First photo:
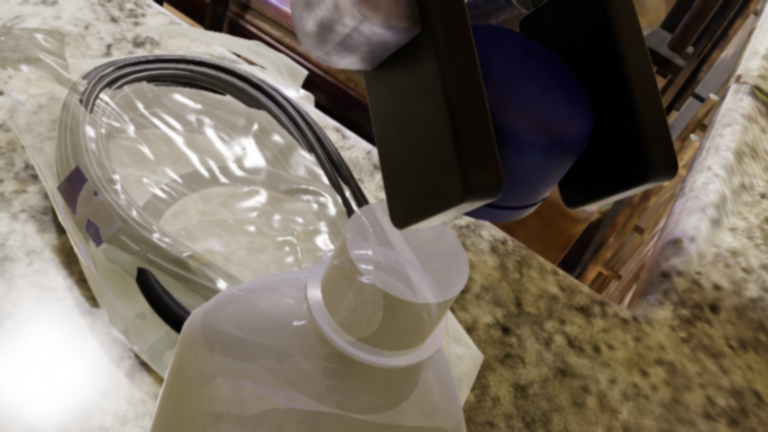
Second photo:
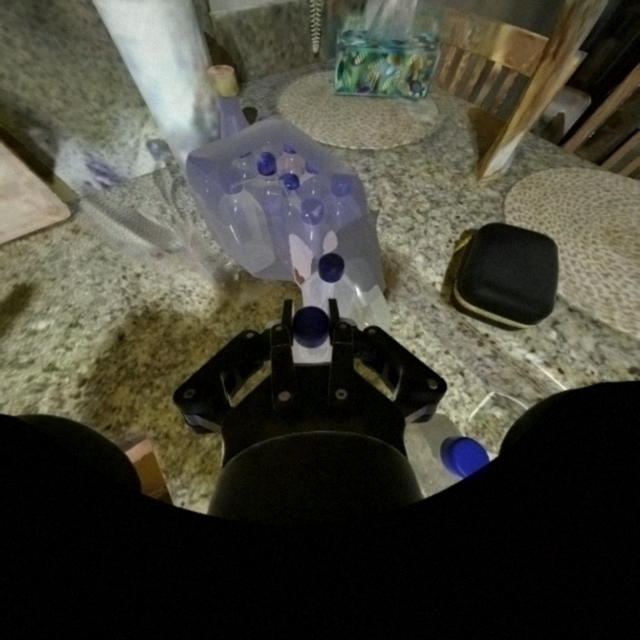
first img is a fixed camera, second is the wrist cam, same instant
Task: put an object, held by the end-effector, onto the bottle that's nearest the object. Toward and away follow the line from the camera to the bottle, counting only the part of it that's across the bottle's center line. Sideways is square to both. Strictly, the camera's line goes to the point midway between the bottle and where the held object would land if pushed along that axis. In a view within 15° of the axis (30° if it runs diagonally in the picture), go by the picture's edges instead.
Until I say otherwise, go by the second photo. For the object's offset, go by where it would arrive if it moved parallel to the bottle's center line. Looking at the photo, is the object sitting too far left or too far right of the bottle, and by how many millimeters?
Too far left, 2.1 mm

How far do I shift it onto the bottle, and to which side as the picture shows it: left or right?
2.1 mm to the right

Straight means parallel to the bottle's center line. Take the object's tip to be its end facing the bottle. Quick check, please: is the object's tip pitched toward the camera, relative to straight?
Yes
